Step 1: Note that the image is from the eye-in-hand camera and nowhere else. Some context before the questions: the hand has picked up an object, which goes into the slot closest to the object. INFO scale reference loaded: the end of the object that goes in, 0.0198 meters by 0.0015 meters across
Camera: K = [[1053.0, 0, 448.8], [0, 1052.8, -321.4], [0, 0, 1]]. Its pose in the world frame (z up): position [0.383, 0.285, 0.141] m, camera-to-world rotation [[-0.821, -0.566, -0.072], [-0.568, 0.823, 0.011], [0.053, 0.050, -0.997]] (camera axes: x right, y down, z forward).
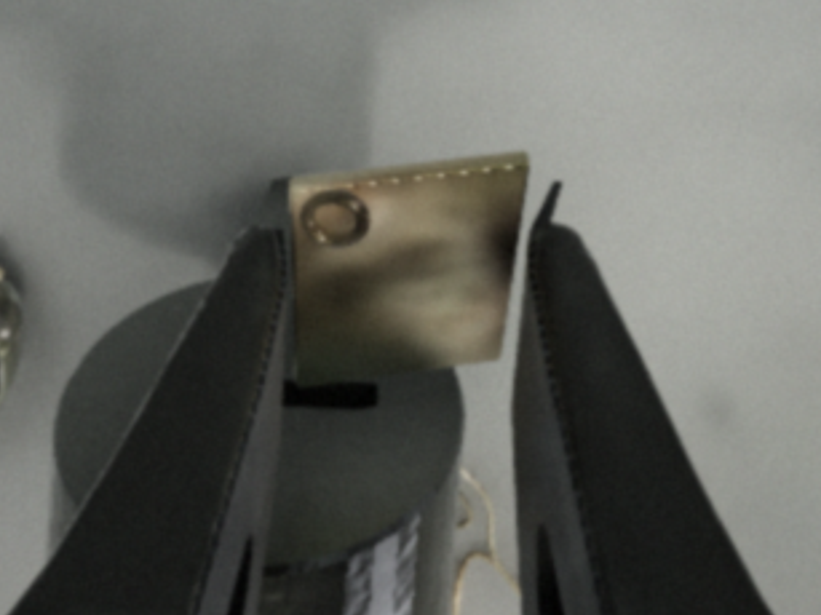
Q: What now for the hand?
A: Tilt the object's tail end 5° to the right and 28° further from the camera, pivoting on its leading end. Twist it 7° clockwise, as seen from its tail end. Move the object 12 mm to the left and 6 mm further from the camera. Then push it straight in.
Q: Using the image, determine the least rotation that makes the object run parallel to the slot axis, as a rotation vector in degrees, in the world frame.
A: [24, 14, -5]
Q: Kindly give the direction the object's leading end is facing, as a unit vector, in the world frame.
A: [-0.51, 0.72, -0.47]
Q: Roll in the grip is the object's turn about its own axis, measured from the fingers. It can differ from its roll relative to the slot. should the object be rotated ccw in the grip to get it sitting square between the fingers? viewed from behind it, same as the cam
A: no
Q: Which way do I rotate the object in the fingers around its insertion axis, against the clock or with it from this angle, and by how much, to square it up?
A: With the clock, 10°
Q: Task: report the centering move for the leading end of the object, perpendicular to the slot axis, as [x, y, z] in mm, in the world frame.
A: [10.8, 6.3, -6.1]
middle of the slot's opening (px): (266, 392)
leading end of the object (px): (400, 369)
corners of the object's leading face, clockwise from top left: (298, 377), (497, 345), (500, 361), (298, 393)
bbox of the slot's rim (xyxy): [149, 375, 378, 409]
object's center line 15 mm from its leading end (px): (397, 277)
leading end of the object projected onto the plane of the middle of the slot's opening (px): (394, 445)
